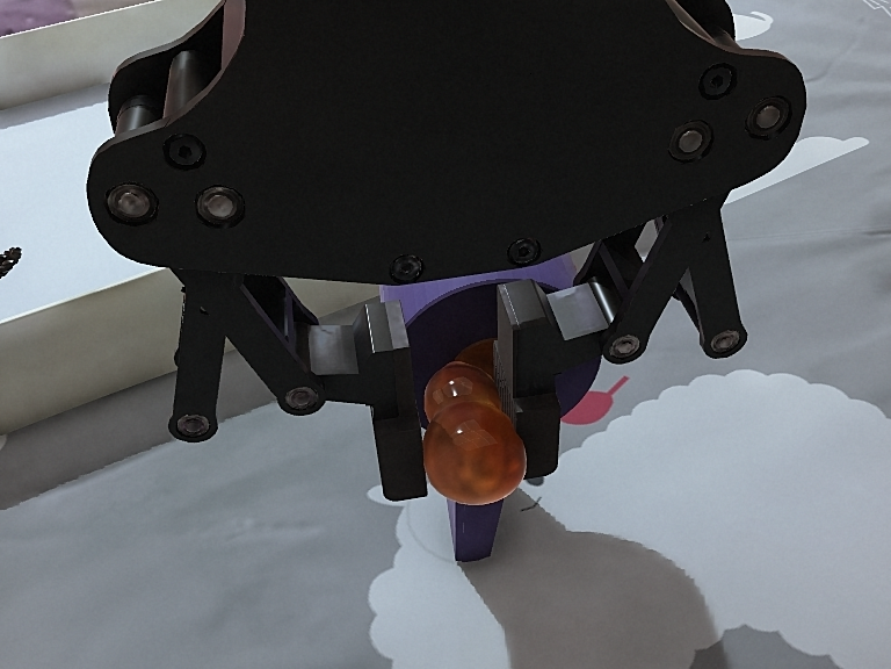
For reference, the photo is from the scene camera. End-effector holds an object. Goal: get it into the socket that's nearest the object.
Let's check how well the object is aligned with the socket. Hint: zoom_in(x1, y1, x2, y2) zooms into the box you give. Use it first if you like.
zoom_in(340, 300, 620, 580)
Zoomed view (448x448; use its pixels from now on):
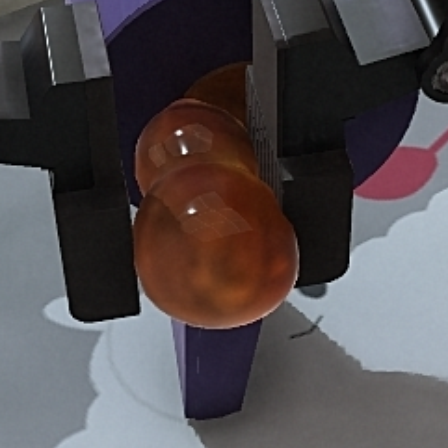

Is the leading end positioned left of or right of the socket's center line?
Left

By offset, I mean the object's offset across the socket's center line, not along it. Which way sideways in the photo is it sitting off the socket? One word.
left

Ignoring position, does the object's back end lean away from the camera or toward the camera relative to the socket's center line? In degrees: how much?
Toward, 8°

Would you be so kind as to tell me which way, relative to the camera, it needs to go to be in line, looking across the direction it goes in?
Away from the camera

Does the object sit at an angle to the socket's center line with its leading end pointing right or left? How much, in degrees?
Left, 1°

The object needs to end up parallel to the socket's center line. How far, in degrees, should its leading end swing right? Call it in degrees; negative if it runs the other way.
1
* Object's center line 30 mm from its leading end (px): [219, 265]
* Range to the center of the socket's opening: 17.7 cm

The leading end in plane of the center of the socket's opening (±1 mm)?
Yes
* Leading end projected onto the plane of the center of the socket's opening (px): [185, 108]
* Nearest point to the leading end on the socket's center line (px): [250, 110]
